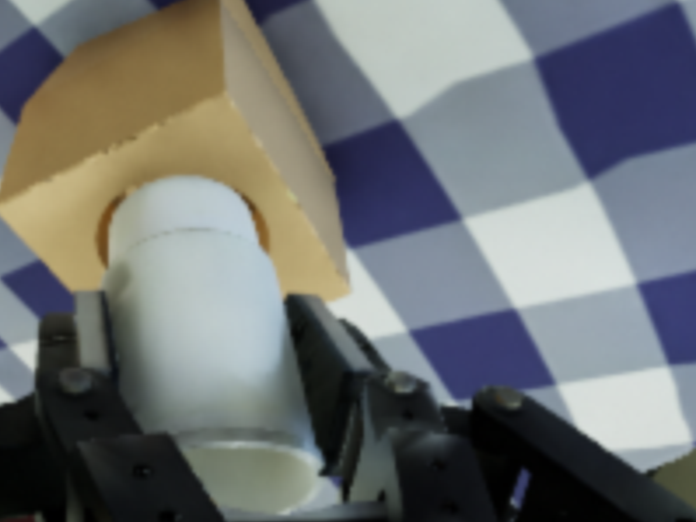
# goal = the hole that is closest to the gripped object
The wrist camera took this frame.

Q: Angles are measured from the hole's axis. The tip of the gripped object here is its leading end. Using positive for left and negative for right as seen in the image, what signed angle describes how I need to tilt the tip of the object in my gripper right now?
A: -8°
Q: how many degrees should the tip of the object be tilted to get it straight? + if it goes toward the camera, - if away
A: -8°
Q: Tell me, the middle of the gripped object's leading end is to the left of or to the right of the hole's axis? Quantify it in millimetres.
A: left, 1.3 mm
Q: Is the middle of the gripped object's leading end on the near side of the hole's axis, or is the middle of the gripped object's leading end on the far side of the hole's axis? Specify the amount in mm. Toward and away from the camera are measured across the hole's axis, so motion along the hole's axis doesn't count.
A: near side, 15.1 mm
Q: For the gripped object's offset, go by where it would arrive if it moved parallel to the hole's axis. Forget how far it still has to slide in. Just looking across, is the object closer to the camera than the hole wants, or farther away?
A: closer
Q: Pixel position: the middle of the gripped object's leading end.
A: x=178, y=216
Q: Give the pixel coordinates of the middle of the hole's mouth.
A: x=182, y=245
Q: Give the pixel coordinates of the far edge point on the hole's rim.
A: x=179, y=306
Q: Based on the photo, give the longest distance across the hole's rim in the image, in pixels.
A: 175 px
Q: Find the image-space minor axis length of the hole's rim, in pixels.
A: 130 px
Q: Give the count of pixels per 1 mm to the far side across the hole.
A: 2.9
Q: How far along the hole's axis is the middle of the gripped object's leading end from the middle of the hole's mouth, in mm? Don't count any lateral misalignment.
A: 6.5 mm
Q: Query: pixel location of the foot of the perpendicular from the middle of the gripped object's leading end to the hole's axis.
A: x=181, y=263
